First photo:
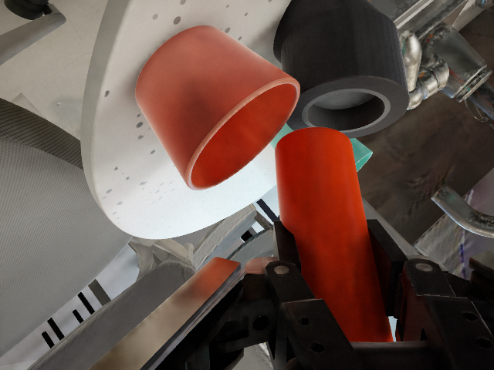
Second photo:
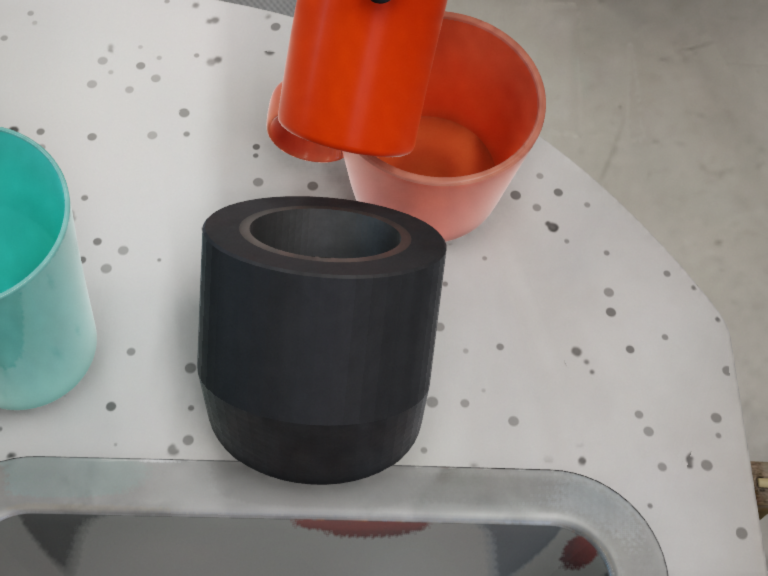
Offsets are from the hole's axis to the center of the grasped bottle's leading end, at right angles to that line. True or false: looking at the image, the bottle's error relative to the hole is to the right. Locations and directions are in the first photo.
False
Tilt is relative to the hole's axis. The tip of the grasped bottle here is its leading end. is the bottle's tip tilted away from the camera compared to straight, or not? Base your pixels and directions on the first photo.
yes
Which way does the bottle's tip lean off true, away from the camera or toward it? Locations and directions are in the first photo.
Away
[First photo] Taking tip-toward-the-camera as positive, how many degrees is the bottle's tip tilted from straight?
-8 degrees
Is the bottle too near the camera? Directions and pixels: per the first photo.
Yes
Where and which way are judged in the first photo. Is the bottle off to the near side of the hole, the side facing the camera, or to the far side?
near
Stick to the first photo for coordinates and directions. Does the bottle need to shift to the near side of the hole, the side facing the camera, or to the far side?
far
